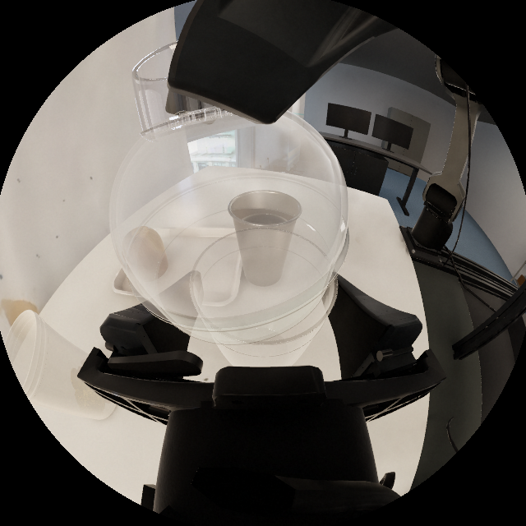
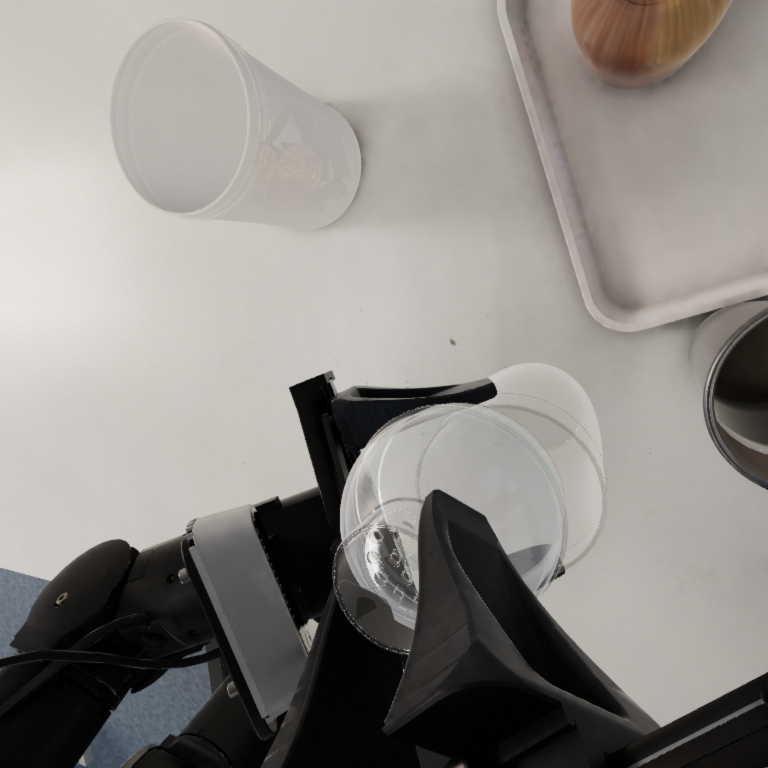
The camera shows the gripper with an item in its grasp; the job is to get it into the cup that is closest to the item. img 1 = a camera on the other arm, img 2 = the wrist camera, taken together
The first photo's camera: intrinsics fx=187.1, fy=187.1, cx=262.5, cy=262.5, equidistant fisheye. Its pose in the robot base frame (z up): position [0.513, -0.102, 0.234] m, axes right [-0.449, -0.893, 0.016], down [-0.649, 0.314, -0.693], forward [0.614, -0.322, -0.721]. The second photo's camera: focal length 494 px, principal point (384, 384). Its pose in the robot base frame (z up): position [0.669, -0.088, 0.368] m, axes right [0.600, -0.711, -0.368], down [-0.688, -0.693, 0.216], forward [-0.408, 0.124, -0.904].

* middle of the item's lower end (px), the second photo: (463, 496)
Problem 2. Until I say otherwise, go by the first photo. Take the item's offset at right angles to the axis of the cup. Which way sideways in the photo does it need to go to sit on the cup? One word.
right
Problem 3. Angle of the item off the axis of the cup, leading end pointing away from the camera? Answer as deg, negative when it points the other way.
1
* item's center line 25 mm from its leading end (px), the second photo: (445, 519)
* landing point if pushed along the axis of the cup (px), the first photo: (241, 285)
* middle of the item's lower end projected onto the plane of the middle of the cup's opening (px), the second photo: (474, 475)
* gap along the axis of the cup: 23 mm
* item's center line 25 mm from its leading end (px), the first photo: (227, 205)
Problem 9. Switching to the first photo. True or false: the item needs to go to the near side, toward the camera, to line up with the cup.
False
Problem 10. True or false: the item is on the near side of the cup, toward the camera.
True
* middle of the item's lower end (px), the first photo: (238, 254)
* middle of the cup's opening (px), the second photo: (504, 494)
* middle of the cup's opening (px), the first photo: (264, 271)
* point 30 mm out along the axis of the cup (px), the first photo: (265, 228)
